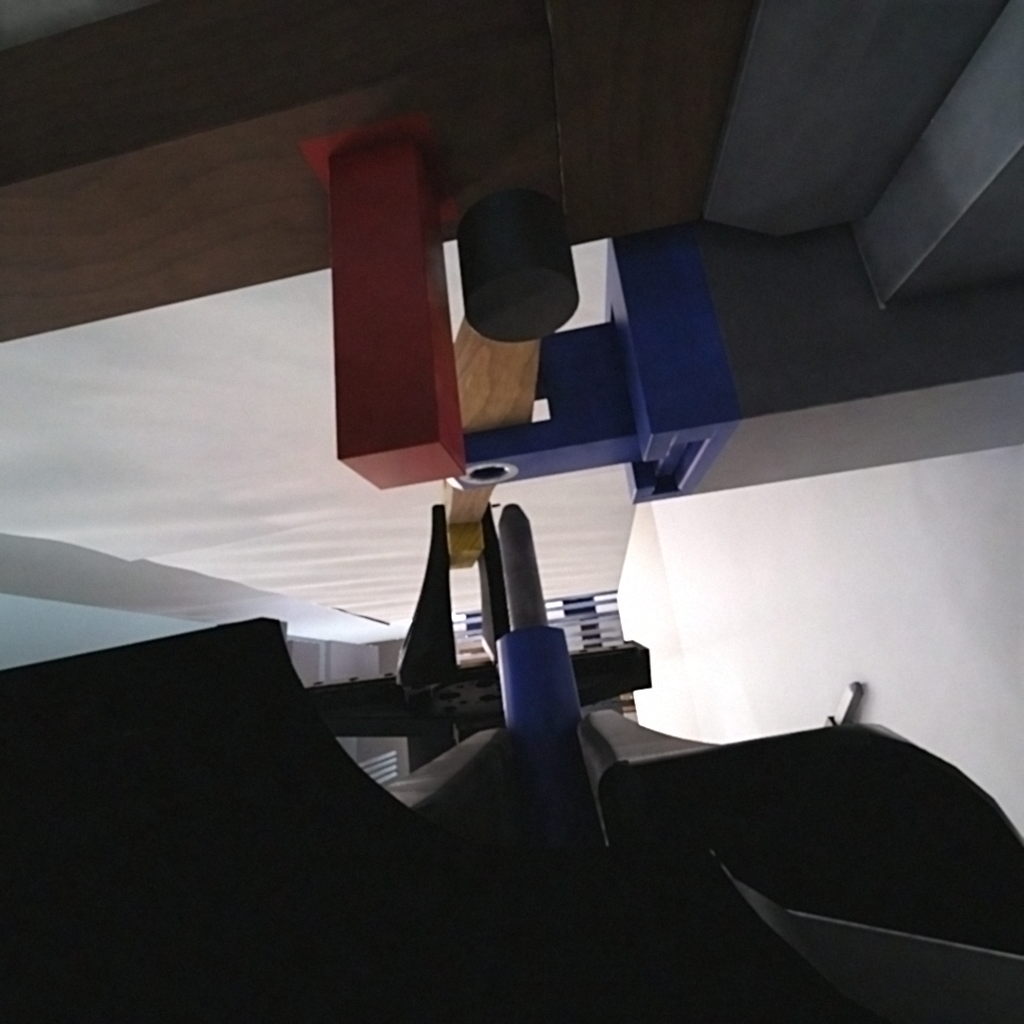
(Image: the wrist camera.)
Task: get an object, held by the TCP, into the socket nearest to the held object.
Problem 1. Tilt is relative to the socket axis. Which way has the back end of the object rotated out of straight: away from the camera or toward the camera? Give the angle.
Toward the camera, 20.8°
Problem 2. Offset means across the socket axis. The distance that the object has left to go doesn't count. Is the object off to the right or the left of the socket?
It's off to the right.
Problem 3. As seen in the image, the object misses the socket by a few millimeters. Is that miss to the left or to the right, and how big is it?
To the right, 4.5 mm
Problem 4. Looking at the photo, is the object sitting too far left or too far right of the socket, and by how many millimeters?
Too far right, 4.5 mm
